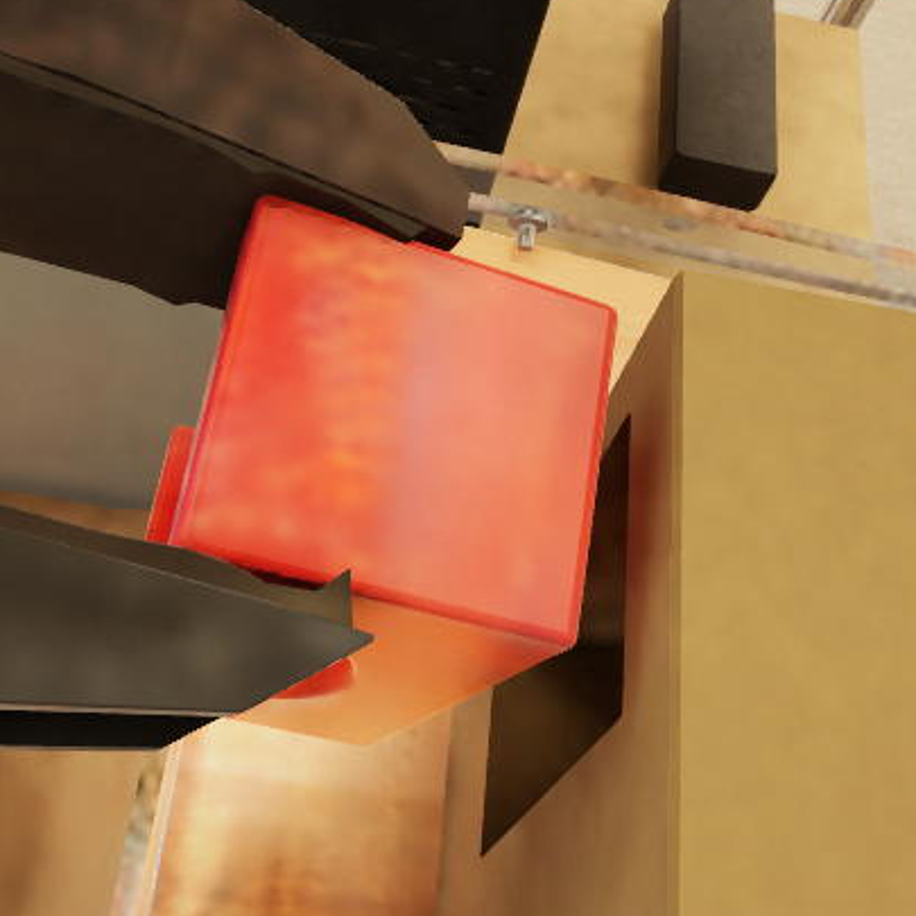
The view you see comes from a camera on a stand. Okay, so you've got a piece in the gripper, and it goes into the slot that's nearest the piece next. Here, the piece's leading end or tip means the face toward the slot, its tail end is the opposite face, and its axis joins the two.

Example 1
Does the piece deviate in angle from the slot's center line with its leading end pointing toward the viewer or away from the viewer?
Away

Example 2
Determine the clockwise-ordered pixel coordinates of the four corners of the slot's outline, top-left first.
(630, 409), (622, 716), (479, 860), (496, 636)

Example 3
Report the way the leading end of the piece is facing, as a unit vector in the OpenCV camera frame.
[0.93, 0.25, 0.28]

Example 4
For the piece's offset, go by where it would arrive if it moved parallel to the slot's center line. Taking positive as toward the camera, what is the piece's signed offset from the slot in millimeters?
+13.7 mm

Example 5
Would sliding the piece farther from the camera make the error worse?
No

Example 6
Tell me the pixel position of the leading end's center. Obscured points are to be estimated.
(475, 565)

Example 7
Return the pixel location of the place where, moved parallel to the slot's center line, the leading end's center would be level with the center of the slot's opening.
(584, 581)

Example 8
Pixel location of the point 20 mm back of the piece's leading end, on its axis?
(274, 514)

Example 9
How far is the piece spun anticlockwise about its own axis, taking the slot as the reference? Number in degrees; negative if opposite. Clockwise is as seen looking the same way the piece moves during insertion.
-7

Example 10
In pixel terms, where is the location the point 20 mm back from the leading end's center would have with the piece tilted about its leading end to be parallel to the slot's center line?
(268, 535)

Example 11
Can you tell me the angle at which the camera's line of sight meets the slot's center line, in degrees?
78

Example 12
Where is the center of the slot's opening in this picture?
(544, 666)

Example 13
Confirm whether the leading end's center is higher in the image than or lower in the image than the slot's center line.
Higher

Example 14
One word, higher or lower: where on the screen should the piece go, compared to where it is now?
lower

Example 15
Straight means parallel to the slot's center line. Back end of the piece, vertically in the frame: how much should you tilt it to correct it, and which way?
5°, down

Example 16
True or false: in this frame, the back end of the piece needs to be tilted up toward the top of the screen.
False

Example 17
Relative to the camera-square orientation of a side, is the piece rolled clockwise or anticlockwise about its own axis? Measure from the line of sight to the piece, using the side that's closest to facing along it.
Anticlockwise
